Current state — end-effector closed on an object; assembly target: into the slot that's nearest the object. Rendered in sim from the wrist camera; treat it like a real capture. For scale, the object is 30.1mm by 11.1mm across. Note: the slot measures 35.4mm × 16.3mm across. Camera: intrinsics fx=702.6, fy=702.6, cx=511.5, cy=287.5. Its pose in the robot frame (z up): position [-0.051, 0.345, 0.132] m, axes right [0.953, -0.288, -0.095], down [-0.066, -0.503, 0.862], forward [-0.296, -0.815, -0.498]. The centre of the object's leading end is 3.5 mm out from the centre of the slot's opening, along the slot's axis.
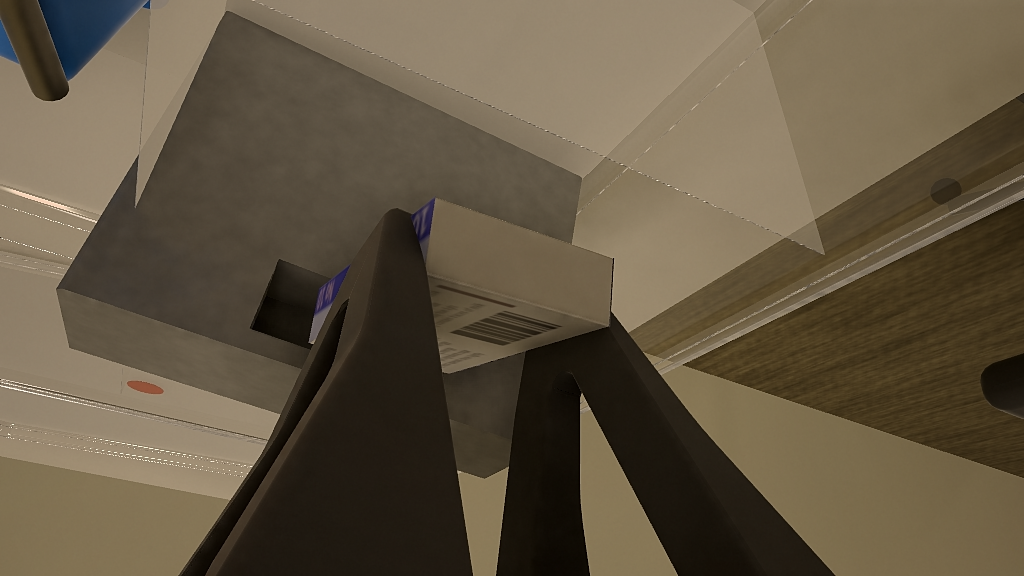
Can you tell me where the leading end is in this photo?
[387, 333]

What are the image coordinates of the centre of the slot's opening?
[350, 323]

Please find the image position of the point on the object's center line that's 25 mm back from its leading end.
[440, 307]

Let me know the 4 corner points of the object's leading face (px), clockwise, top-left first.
[319, 288], [456, 323], [450, 374], [308, 343]

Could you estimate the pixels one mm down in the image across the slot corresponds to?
4.5

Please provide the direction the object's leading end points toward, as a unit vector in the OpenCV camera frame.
[-0.52, 0.23, 0.82]

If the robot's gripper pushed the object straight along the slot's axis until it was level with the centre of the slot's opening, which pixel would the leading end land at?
[382, 339]

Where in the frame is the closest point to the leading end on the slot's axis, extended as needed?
[354, 317]

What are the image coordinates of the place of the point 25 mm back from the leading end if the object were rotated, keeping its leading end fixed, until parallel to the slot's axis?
[427, 280]

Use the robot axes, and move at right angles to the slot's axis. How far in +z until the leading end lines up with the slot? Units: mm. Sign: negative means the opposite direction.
-1.4

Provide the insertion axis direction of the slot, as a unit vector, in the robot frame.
[-0.67, -0.74, 0.00]

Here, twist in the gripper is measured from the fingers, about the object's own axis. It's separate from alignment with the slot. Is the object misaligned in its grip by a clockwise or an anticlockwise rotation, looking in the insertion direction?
Anticlockwise

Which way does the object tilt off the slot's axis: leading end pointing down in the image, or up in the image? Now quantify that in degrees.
10.1 degrees up

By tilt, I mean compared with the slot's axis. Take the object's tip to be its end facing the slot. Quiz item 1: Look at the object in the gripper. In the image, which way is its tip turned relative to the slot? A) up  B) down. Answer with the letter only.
A

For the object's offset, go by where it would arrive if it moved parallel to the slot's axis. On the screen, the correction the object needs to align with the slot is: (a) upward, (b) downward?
(a) upward

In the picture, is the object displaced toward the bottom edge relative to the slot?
Yes

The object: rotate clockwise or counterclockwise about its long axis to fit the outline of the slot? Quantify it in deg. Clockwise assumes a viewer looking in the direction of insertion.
9.9 degrees clockwise

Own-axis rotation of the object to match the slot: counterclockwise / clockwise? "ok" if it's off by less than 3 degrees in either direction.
clockwise

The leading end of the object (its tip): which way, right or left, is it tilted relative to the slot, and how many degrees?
Left, 6.3°

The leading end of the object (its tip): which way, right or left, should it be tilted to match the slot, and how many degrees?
Right, 6.3°

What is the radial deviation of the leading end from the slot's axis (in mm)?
7.2
